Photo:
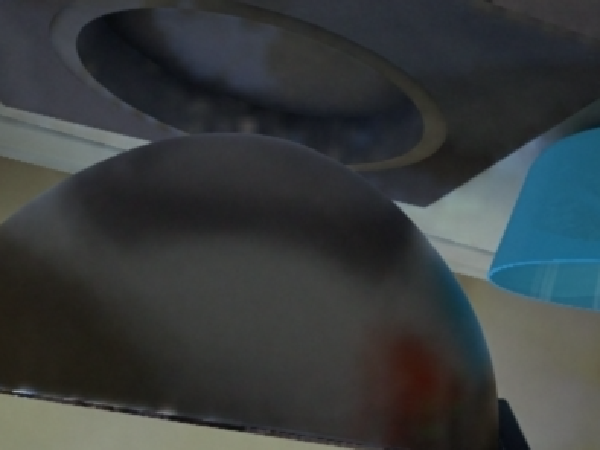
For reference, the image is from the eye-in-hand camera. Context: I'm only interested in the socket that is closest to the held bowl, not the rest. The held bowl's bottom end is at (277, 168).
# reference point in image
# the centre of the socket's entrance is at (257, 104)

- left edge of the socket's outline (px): (79, 59)
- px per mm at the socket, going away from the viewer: 1.5
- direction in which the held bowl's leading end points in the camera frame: [0.16, -0.98, 0.14]
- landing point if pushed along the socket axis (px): (287, 111)

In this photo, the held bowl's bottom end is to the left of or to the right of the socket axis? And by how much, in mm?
right, 7.1 mm

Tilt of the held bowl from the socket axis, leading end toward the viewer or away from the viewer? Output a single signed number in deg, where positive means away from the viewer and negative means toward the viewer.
6.3

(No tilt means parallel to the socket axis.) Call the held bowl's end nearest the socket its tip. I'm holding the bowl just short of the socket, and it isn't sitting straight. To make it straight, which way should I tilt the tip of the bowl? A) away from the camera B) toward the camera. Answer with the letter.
B

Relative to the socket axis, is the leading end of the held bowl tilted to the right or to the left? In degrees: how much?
right, 1.2 deg
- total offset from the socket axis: 7.1 mm
